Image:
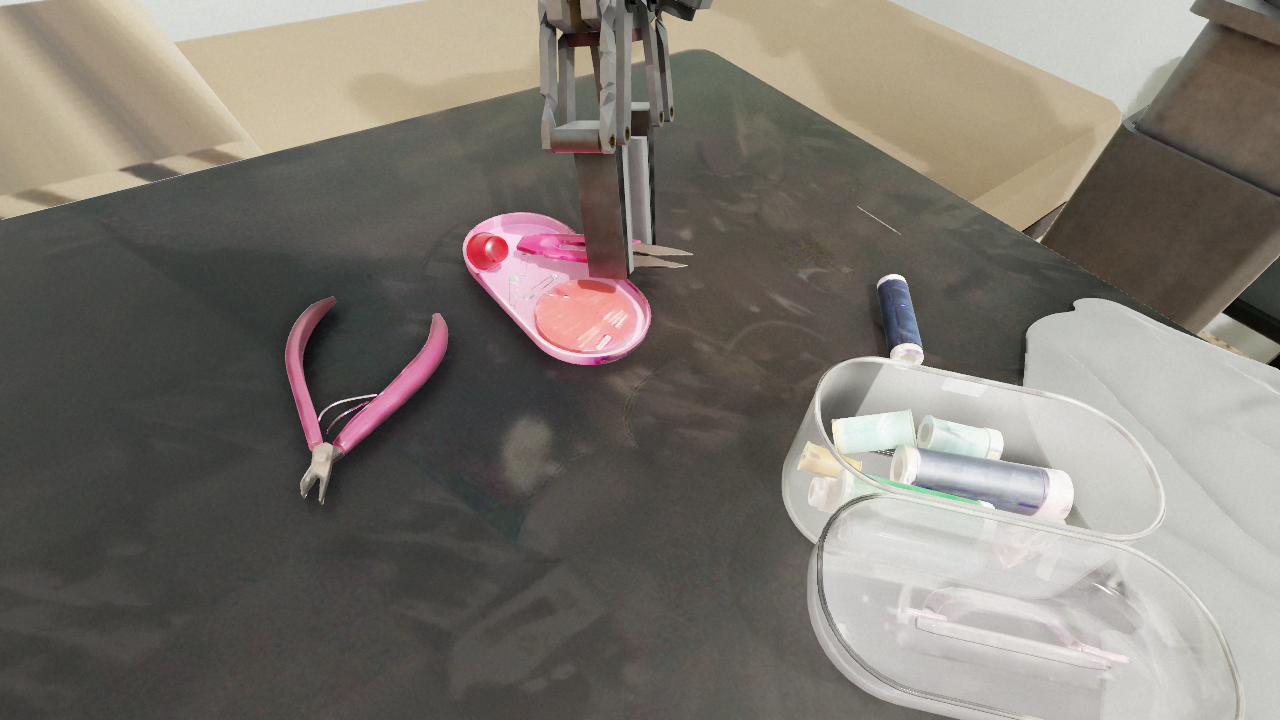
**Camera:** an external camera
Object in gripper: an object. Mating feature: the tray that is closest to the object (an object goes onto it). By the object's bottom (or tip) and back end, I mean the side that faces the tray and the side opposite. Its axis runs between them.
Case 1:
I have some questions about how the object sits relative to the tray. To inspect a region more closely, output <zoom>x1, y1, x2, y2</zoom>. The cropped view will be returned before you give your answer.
<zoom>450, 80, 940, 570</zoom>
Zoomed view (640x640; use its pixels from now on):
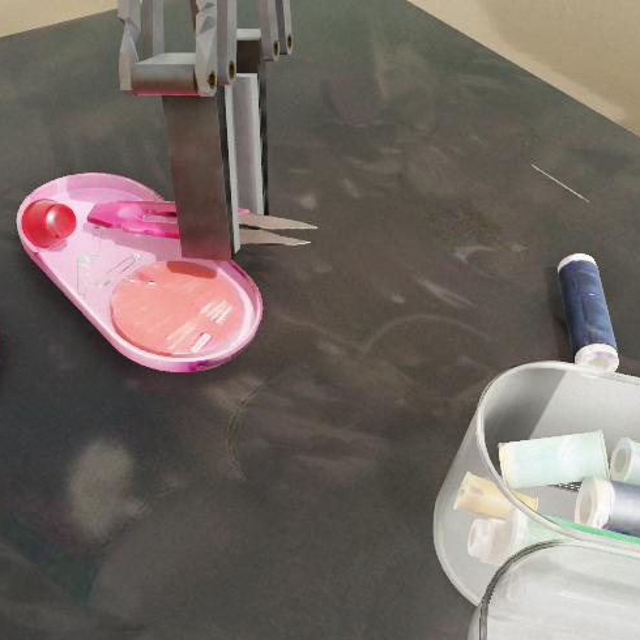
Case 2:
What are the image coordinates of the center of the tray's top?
x=136, y=257
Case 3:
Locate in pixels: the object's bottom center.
x=198, y=225
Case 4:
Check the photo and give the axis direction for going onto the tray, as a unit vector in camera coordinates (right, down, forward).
[-0.11, 0.67, 0.74]
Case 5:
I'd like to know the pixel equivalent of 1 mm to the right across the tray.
2.5
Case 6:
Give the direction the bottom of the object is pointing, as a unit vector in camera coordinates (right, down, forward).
[0.08, 0.75, 0.66]
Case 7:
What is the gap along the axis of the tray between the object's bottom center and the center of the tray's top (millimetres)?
11.8
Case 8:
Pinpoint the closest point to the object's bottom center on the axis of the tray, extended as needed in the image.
x=137, y=235
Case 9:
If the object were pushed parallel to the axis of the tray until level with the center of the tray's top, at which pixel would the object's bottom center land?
x=197, y=247
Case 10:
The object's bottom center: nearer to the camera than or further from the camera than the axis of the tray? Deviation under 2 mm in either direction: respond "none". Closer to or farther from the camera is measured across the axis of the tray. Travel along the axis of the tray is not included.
further
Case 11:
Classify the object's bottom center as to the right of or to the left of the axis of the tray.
right
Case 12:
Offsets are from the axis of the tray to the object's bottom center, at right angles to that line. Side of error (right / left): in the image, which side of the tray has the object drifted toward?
Right
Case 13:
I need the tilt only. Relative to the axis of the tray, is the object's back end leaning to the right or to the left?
left
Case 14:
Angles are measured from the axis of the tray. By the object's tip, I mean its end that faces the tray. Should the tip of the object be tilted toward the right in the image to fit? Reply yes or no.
no
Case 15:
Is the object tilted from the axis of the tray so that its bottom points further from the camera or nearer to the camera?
nearer
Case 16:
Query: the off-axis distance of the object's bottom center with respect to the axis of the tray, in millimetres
26.1
